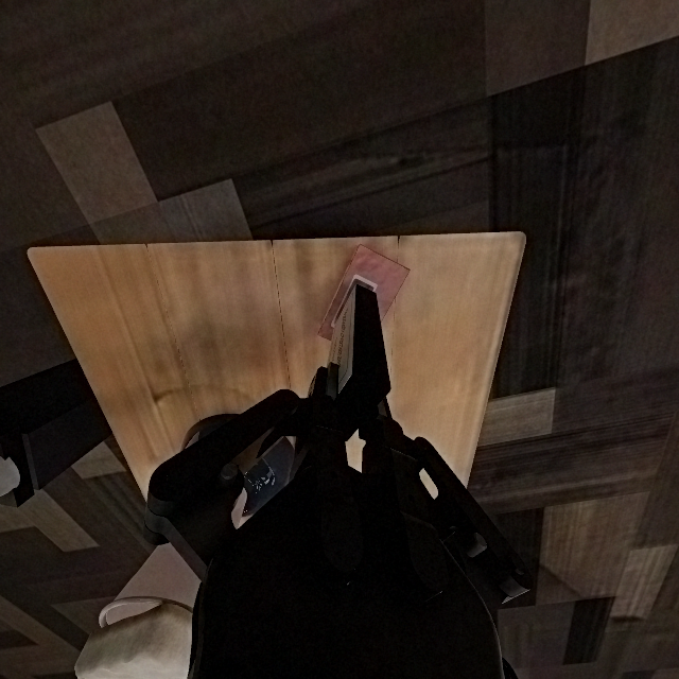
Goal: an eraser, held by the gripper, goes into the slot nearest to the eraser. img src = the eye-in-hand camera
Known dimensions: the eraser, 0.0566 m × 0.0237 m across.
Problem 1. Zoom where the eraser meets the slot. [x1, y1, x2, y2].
[270, 260, 490, 480]
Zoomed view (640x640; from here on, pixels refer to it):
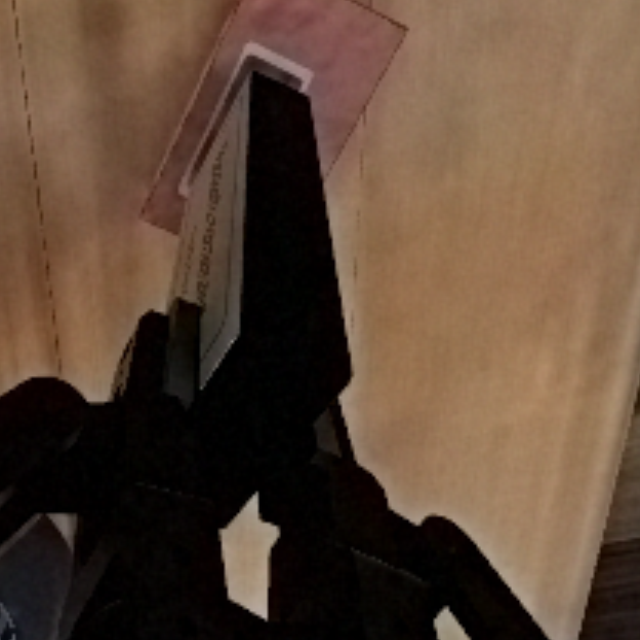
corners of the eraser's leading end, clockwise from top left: (251, 67), (311, 95), (240, 216), (186, 193)
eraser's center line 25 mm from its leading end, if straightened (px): (249, 163)

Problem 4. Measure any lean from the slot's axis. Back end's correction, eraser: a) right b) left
a
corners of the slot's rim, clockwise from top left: (247, 52), (305, 80), (238, 209), (184, 185)
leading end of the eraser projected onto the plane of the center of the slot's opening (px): (243, 138)

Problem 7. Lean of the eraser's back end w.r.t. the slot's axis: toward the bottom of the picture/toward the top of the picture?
down

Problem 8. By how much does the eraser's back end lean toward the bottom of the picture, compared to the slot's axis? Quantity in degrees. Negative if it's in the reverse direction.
13.3
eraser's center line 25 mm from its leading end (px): (244, 179)
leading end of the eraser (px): (245, 147)
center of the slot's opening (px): (243, 134)
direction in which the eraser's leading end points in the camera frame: [0.08, -0.55, 0.83]
